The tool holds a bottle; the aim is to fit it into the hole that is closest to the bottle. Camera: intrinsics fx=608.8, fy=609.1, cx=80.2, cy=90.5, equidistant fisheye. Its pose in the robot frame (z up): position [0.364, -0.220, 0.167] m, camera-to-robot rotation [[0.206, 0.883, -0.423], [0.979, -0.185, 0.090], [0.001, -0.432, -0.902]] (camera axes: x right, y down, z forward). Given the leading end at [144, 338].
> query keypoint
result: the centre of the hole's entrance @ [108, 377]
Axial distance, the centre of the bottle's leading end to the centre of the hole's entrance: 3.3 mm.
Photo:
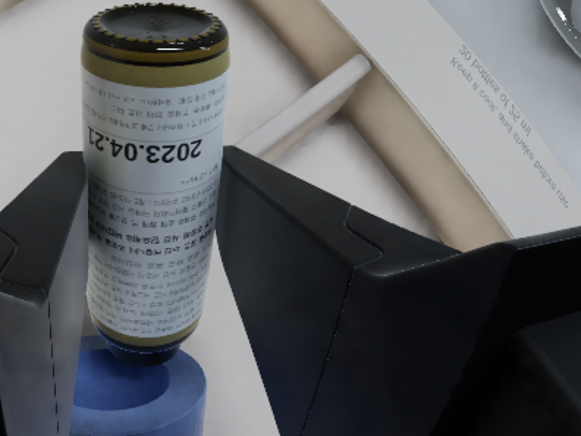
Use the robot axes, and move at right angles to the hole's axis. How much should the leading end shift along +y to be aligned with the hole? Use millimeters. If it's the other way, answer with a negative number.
-9
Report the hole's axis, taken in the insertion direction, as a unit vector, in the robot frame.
[0.85, -0.16, -0.50]
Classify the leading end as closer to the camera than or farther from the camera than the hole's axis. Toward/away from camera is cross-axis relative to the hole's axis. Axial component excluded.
Farther
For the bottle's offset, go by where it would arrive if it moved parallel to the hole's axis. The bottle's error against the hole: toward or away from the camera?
Away
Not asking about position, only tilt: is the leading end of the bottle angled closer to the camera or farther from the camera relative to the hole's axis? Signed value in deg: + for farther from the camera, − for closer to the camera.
20
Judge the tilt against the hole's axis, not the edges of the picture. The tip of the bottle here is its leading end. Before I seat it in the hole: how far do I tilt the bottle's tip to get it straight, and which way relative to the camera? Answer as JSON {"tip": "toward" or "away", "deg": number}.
{"tip": "toward", "deg": 20}
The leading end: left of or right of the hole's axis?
Right
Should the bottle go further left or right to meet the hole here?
left
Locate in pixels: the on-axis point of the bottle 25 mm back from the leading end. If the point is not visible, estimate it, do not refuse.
[148, 250]
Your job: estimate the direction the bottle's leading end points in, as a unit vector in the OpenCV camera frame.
[0.03, 0.91, 0.41]
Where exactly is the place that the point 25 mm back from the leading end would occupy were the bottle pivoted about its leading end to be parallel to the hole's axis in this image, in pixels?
[145, 229]
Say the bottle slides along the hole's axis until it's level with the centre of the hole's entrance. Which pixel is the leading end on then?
[143, 352]
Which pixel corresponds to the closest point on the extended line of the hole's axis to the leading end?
[109, 363]
